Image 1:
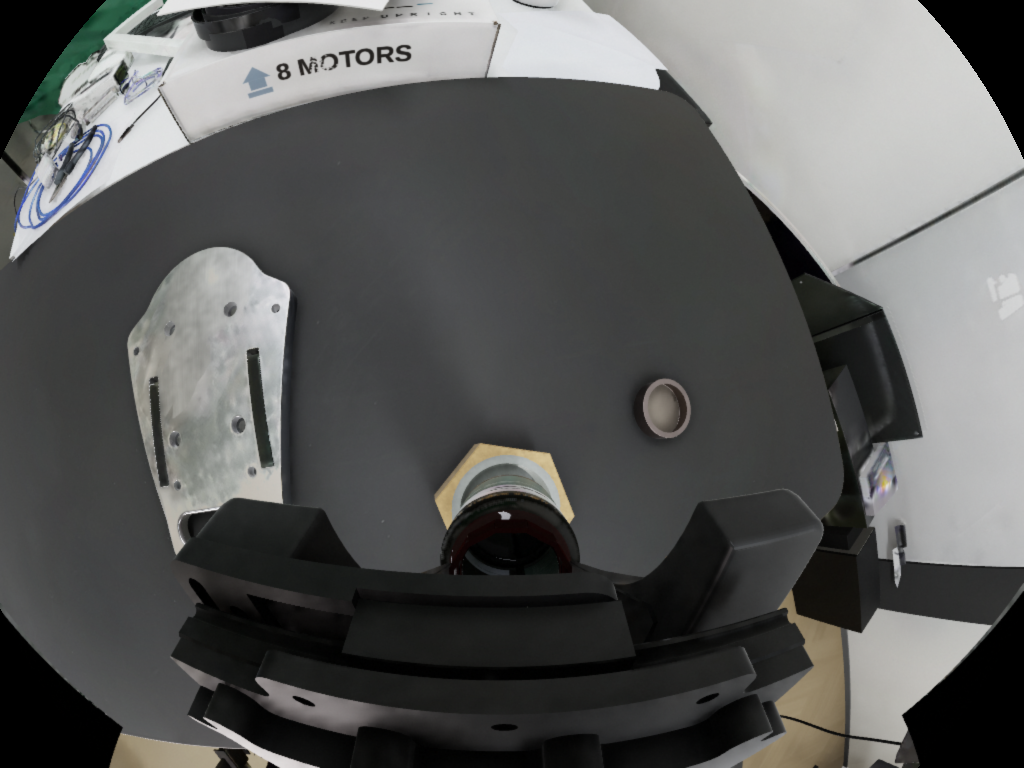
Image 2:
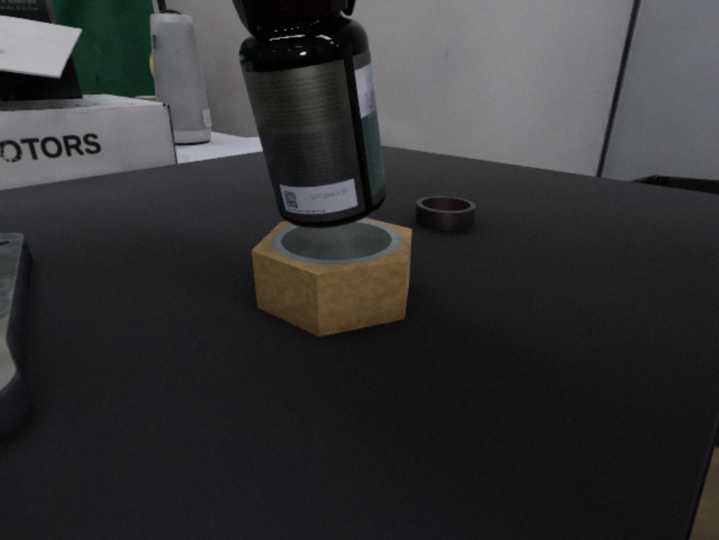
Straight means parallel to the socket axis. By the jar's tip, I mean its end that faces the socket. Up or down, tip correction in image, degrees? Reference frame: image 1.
Down 4°
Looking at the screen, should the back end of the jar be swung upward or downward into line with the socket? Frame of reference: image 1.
upward
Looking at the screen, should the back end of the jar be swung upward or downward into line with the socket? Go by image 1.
upward
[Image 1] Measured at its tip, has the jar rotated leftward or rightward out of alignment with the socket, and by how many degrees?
Rightward, 11°
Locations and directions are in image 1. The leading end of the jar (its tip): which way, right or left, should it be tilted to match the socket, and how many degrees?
Left, 11°
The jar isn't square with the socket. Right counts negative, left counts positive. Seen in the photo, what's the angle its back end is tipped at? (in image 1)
11°
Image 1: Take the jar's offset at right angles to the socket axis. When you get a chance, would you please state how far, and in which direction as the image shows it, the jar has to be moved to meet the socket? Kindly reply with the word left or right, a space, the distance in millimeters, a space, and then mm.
right 3 mm
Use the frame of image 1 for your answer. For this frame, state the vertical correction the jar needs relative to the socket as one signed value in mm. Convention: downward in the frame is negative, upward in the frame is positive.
+4 mm
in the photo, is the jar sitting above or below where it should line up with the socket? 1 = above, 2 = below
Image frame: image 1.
2
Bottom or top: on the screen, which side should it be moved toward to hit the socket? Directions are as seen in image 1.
top
